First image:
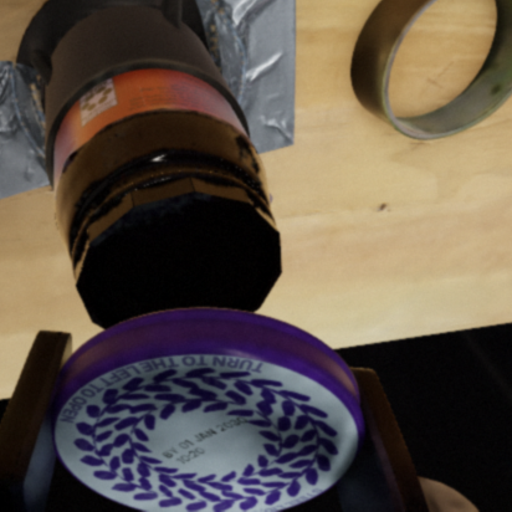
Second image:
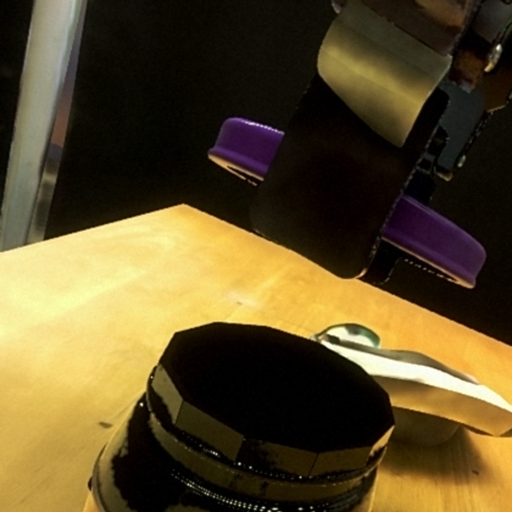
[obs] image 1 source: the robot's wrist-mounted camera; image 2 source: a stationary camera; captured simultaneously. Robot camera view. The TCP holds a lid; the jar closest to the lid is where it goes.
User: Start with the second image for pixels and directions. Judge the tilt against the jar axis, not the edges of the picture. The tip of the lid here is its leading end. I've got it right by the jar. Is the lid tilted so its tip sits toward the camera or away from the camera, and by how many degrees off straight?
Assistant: Tip toward the camera, 13°
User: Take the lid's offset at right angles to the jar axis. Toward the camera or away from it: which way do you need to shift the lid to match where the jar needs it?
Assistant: Toward
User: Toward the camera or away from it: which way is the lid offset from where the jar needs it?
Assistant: Away
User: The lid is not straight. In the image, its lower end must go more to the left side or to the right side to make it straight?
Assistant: right
